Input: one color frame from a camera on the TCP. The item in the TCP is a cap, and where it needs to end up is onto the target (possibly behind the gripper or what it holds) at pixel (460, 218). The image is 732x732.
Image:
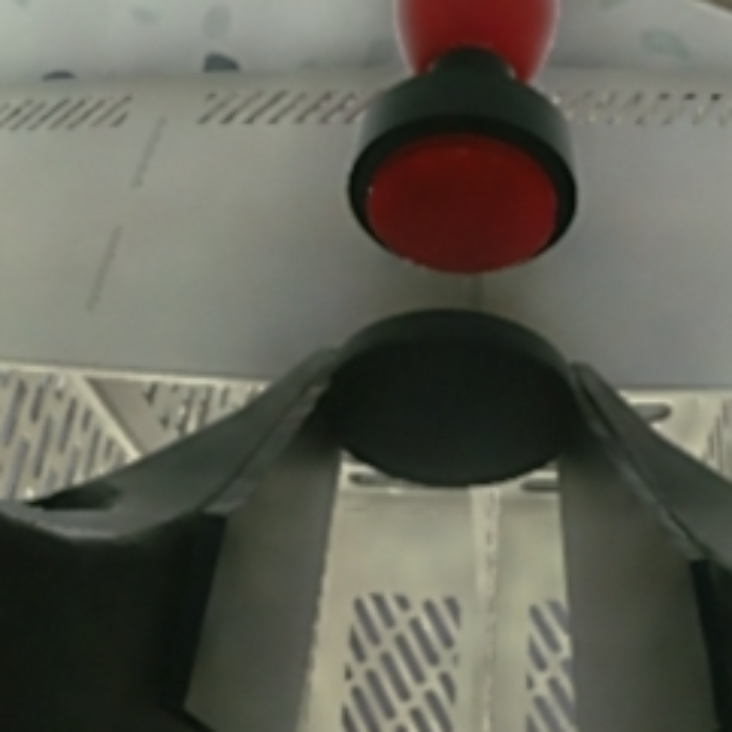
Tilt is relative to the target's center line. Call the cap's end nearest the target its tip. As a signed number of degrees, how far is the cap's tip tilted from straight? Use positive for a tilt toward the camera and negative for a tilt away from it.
-7°
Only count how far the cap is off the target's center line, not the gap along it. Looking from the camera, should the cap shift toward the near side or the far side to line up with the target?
Near side
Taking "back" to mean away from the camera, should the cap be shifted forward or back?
forward
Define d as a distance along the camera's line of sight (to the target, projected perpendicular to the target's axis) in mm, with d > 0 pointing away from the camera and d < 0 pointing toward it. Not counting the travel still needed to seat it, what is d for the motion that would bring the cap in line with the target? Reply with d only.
-15
